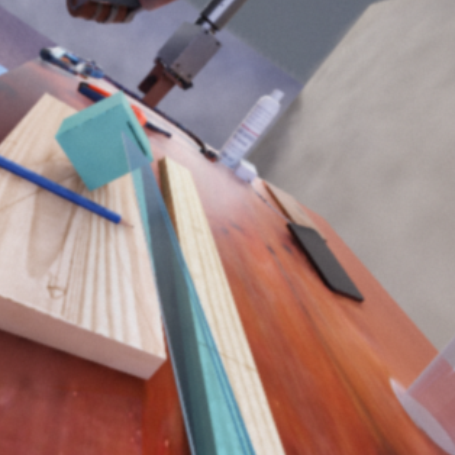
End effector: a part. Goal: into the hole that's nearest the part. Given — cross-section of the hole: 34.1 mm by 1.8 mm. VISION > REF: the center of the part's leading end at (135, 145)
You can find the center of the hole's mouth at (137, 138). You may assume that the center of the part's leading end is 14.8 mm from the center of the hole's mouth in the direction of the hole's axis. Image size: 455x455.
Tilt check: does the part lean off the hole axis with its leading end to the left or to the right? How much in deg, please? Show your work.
Leading end at (135, 145)
50 mm back along its center line: (143, 175)
If it were straight, that would be at (138, 176)
The difference has a component of 5.5 px to the right
At about 1.58 px/mm, that's 5.5 / 1.58 = 3.5 mm
Its rear end leans asin(3.5 / 50) = 4° that way, so its leading end points to the left
Answer: 4° left

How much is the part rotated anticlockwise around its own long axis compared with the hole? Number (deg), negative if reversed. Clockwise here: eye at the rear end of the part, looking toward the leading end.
12

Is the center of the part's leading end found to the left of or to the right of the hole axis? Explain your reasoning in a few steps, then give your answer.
Leading end at (135, 145), hole at (137, 138)
Gap along the axis ≈ 14.8 mm
Pushed straight in, it lands at (134, 138)
Its miss has a component of 2.7 px to the left
Scale that way ≈ 1.23 px/mm
Offset = 2.7 / 1.23 = 2.2 mm
Answer: left

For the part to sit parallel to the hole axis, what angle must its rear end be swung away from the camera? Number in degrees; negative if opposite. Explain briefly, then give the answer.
Leading end at (135, 145)
50 mm back along its center line: (143, 175)
If it were straight, that would be at (138, 176)
The difference has a component of 0.3 px nearer to the camera
At about 1.41 px/mm, that's 0.3 / 1.41 = 0.2 mm
Its rear end leans asin(0.2 / 50) = 0° that way
Answer: 0

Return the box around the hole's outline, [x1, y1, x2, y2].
[126, 120, 147, 156]
